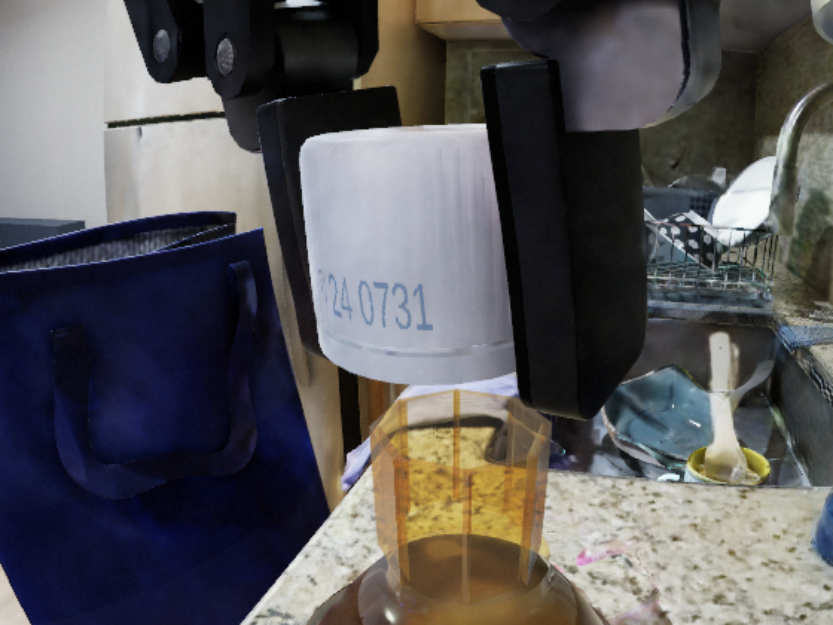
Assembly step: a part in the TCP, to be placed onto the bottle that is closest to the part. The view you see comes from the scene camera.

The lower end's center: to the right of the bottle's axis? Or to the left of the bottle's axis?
left

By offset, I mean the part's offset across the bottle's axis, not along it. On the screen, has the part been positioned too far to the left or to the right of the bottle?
It has been positioned too far to the left.

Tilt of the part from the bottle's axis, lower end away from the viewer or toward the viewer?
away

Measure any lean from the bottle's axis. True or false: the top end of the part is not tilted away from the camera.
True

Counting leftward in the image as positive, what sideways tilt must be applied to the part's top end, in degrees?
-3°

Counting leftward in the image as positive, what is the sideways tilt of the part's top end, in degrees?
3°

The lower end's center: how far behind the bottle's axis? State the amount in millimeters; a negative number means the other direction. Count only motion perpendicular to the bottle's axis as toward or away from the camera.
-3.6

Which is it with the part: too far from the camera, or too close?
Too close to the camera, 3.6 mm.
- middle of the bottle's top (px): (461, 425)
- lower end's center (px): (441, 329)
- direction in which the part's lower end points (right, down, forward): [0.03, 0.96, 0.28]
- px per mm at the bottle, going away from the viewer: 3.3
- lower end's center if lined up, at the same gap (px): (463, 320)
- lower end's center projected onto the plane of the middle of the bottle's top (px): (441, 437)
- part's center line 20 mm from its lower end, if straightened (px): (443, 167)
